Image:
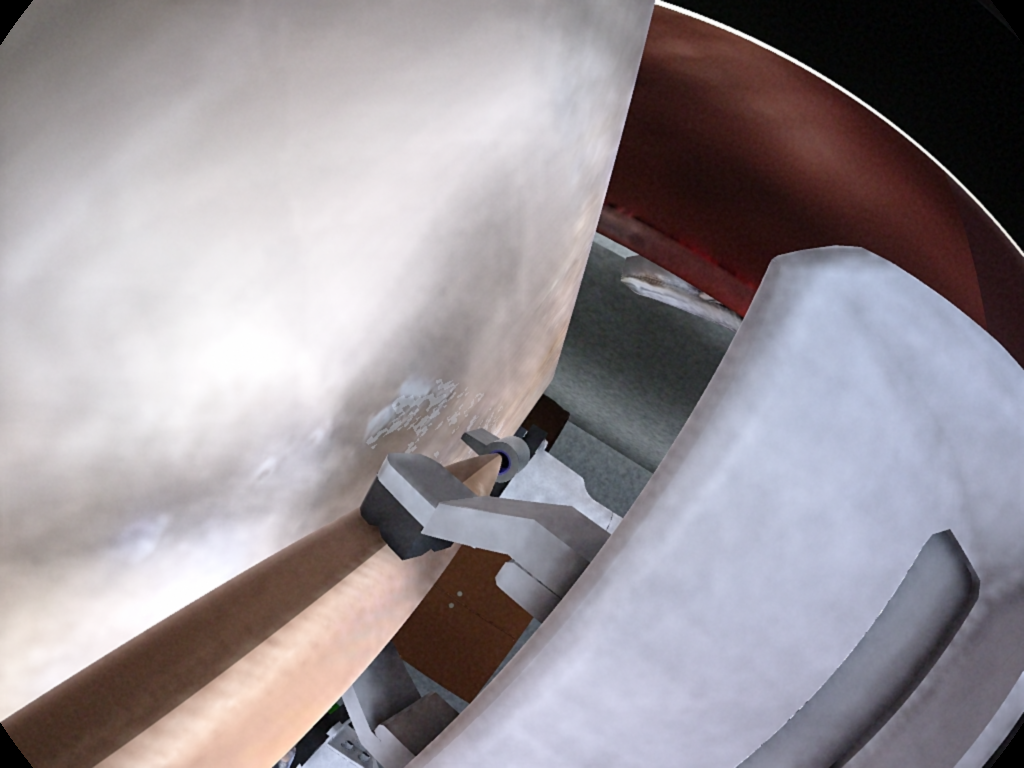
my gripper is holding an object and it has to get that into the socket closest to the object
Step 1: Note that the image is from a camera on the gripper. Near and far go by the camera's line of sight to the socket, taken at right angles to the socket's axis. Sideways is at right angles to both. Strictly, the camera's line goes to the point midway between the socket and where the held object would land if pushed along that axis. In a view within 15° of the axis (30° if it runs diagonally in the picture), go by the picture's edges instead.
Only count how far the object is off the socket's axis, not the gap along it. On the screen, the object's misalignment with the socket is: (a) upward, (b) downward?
(a) upward

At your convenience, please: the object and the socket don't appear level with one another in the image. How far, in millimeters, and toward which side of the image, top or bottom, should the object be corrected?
Toward the bottom, 2 mm

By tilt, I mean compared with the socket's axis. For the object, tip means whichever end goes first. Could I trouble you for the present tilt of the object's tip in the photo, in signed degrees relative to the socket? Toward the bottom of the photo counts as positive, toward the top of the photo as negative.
-3°

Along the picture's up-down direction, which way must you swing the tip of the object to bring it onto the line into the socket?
Downward

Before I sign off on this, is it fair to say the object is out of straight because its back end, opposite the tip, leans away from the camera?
No

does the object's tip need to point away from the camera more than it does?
no

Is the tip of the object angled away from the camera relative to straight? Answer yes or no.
yes
